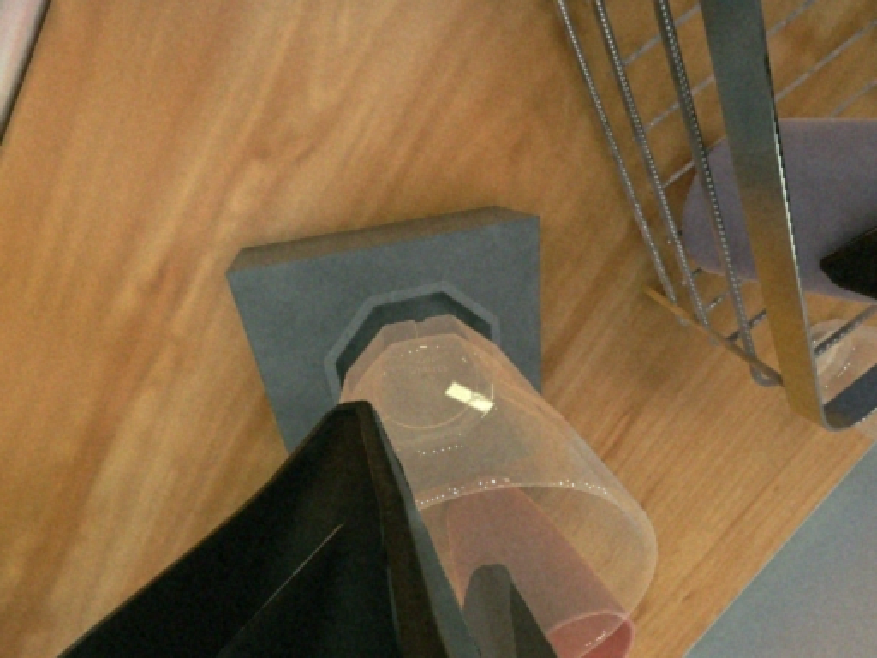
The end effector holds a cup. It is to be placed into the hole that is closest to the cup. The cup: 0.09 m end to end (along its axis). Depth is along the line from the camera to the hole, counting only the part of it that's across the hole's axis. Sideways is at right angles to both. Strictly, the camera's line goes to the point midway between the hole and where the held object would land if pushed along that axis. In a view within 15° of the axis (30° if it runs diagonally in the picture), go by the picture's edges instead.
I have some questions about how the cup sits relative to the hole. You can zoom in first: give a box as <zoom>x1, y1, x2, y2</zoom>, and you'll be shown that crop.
<zoom>220, 168, 710, 658</zoom>
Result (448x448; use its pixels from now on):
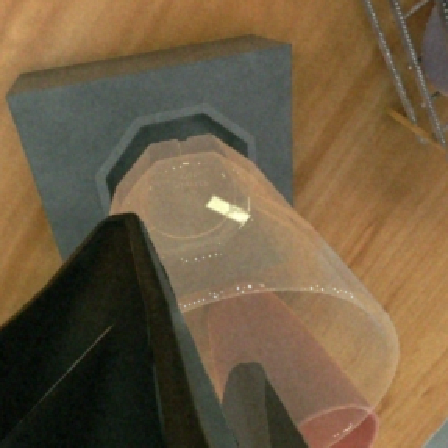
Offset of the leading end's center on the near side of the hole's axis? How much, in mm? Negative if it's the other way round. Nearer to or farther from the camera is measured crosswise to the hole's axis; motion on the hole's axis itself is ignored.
0
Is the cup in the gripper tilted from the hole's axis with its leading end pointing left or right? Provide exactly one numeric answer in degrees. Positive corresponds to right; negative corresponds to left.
8
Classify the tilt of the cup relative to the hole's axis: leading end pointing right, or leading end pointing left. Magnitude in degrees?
Right, 8°
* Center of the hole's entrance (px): (183, 186)
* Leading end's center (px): (189, 198)
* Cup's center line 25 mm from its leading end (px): (198, 233)
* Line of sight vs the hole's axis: 32°
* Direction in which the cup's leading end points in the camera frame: [-0.17, -0.45, 0.88]
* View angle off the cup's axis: 36°
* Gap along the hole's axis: 11 mm
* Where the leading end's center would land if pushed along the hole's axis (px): (182, 187)
